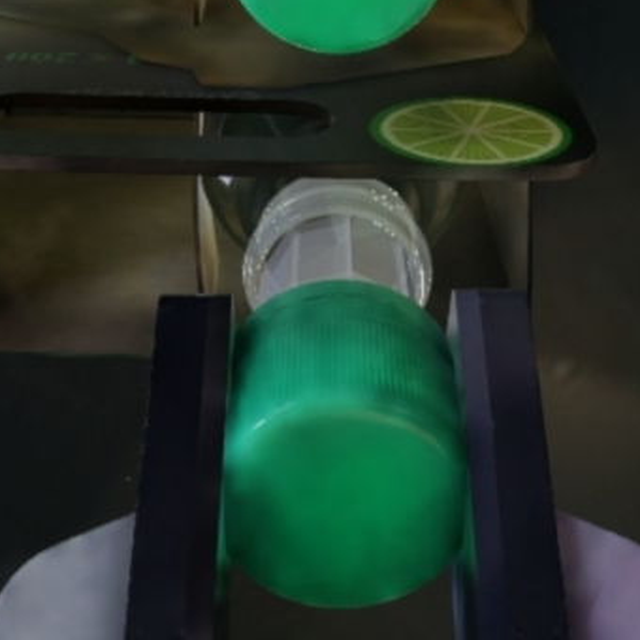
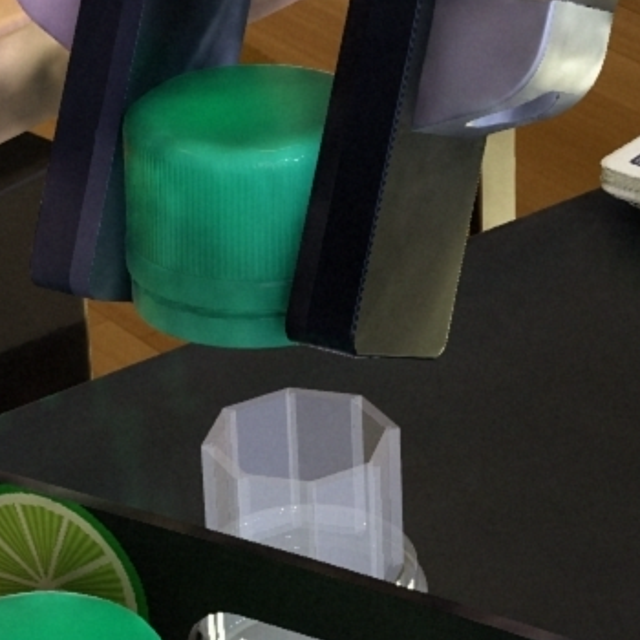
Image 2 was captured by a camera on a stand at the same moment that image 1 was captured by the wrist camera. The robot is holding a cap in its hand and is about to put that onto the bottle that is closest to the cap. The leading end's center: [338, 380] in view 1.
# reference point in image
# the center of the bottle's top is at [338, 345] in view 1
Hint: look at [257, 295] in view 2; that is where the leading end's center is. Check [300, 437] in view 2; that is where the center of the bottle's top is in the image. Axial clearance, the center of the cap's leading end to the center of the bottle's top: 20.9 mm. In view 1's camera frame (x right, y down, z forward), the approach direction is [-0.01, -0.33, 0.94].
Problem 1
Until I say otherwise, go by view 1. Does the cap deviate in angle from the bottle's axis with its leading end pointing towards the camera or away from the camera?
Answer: towards
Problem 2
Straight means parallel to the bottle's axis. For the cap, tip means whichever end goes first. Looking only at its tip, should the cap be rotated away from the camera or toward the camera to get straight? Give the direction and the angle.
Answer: Away from the camera, 4°
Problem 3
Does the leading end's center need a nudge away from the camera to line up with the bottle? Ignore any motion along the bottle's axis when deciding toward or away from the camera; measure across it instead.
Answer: yes
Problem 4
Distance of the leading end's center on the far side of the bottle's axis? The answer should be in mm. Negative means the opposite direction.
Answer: -7.7
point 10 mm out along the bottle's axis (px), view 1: [339, 388]
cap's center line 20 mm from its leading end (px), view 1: [345, 504]
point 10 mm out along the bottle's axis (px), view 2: [297, 355]
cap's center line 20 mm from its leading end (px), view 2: [251, 112]
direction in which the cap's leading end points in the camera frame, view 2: [0.04, 0.90, 0.43]
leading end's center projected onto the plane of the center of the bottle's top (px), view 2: [266, 471]
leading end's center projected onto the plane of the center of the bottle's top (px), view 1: [336, 290]
